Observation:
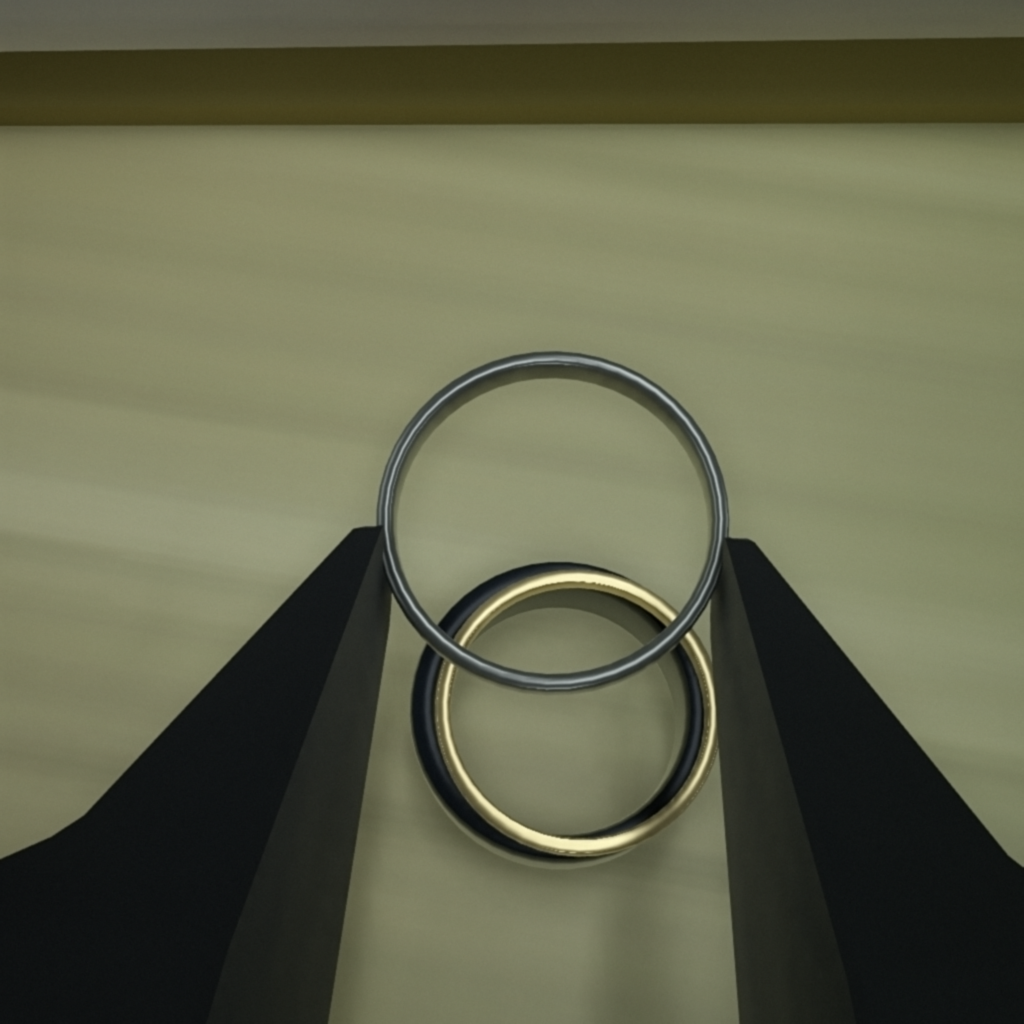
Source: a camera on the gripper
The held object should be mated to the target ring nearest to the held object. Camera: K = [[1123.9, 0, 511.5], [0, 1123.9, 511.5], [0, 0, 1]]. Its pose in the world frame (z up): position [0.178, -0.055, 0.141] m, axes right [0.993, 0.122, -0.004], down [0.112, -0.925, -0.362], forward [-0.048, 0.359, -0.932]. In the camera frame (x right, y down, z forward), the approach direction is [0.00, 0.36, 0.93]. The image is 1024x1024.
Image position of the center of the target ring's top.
(578, 704)

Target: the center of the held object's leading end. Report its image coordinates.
(551, 523)

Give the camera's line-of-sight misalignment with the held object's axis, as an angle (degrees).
15°

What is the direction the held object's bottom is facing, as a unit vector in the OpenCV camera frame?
[0.03, 0.27, 0.96]

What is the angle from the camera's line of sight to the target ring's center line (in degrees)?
12°

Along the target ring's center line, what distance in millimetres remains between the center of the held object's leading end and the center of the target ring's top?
Unclear from nearly end-on: roughly 10 to 21 mm. A side view would settle it.

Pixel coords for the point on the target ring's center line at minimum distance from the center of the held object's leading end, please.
(595, 640)

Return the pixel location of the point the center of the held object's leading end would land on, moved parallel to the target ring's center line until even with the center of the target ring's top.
(544, 609)

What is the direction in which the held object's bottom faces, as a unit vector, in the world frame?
[0.01, 0.10, -1.00]

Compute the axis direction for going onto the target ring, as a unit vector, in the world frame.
[0.00, 0.00, -1.00]

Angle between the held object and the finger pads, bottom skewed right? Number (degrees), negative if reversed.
0

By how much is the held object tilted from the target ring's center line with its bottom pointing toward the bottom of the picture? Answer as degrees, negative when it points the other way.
-6

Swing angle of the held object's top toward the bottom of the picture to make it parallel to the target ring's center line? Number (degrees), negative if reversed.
-6

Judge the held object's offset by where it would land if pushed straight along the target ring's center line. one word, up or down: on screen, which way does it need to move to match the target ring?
down

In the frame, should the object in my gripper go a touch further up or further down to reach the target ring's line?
down

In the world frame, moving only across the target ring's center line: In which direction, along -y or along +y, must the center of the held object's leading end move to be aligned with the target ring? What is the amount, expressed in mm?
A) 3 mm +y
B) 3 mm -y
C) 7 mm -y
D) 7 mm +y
C
